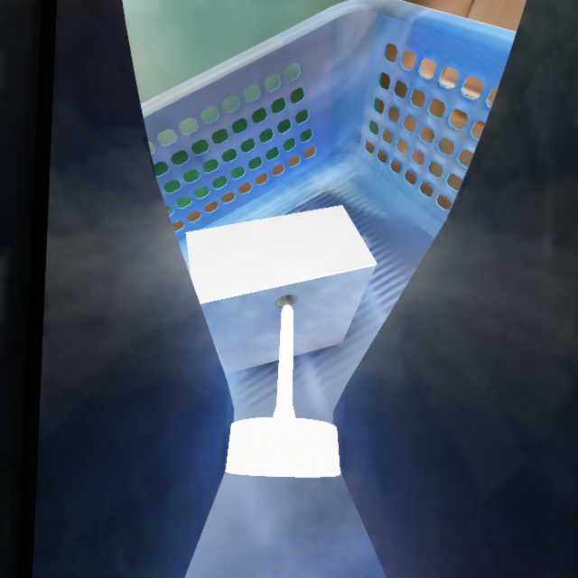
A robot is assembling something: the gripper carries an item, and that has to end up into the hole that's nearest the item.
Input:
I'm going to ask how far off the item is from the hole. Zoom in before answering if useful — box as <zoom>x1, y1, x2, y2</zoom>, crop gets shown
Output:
<zoom>230, 290, 350, 410</zoom>
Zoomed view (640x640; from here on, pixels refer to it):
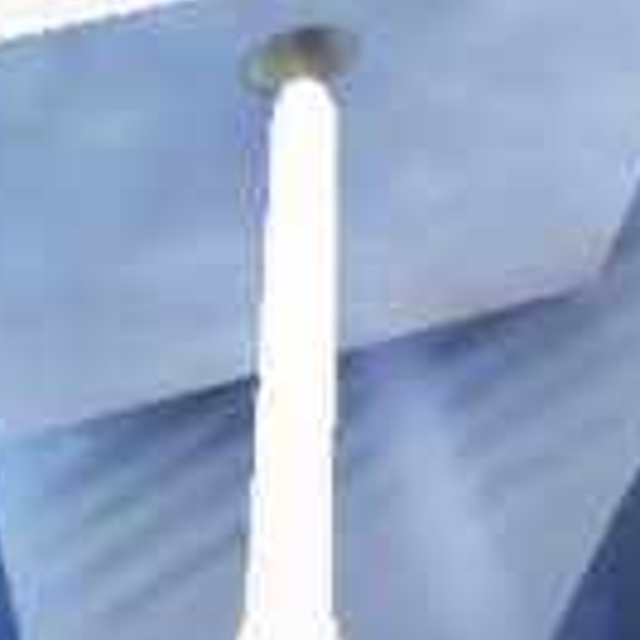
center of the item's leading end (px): (305, 91)
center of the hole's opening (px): (300, 60)
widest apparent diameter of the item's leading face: 55 px
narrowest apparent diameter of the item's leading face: 29 px
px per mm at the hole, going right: 13.4
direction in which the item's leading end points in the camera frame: [0.02, -0.81, 0.58]
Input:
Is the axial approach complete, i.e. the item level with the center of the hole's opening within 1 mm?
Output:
yes
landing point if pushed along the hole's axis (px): (302, 84)
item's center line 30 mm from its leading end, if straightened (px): (430, 470)
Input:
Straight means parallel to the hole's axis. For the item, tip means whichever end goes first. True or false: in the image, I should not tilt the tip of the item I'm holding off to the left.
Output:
False
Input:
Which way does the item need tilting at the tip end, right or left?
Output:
Left
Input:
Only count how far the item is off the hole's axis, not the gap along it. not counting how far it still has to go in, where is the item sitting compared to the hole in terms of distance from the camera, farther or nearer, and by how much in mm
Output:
farther, 3.5 mm
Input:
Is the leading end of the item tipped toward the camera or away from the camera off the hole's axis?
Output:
away
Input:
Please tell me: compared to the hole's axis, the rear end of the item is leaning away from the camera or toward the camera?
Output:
toward
